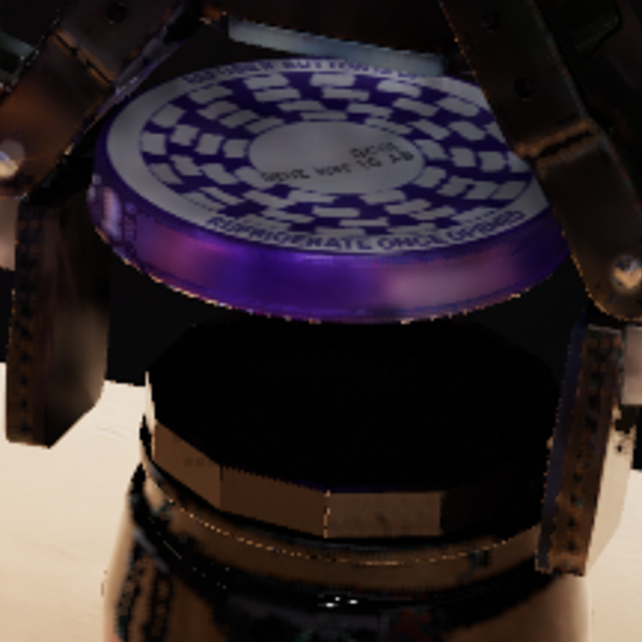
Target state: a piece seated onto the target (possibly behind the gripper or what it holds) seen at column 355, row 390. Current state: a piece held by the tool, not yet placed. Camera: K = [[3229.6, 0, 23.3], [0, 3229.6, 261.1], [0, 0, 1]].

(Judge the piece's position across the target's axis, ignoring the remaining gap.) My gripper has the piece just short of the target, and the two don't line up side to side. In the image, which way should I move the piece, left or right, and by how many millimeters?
Right, 4.6 mm
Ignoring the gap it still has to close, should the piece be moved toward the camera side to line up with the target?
No
